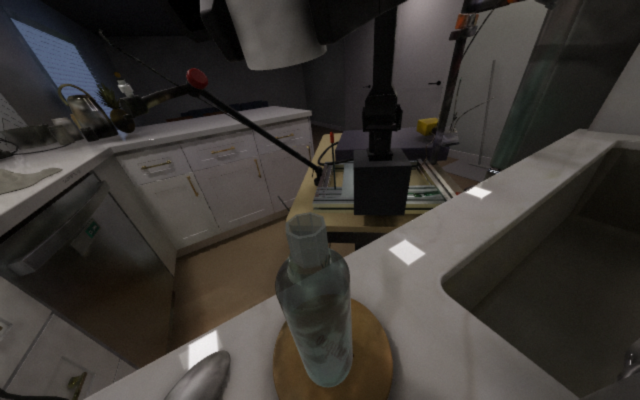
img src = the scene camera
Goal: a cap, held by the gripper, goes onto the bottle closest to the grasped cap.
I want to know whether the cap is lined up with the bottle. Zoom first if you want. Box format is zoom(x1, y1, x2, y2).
zoom(160, 0, 500, 340)
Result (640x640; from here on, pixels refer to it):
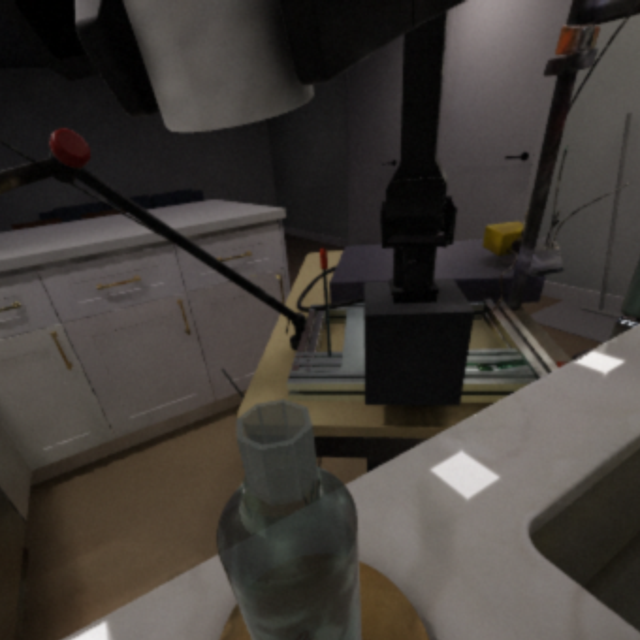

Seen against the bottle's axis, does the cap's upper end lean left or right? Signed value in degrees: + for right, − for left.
-5

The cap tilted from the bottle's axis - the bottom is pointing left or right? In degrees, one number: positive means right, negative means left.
+5

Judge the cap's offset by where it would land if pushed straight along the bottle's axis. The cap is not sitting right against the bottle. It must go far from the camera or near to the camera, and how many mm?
Near to the camera, by 3.7 mm.

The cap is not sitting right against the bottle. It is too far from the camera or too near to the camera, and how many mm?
Too far from the camera, by 3.7 mm.

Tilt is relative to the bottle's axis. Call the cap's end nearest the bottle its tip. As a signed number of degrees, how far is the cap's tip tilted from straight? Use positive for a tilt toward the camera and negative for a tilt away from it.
-13°
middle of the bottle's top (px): (273, 422)
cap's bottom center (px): (240, 110)
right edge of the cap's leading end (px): (312, 94)
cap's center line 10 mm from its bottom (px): (219, 21)
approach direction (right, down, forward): [0.10, 0.85, 0.52]
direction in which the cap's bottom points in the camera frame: [0.15, 0.69, 0.70]
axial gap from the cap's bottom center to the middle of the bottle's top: 57.6 mm
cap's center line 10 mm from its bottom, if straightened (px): (226, 22)
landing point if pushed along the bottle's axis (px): (285, 410)
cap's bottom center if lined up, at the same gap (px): (218, 109)
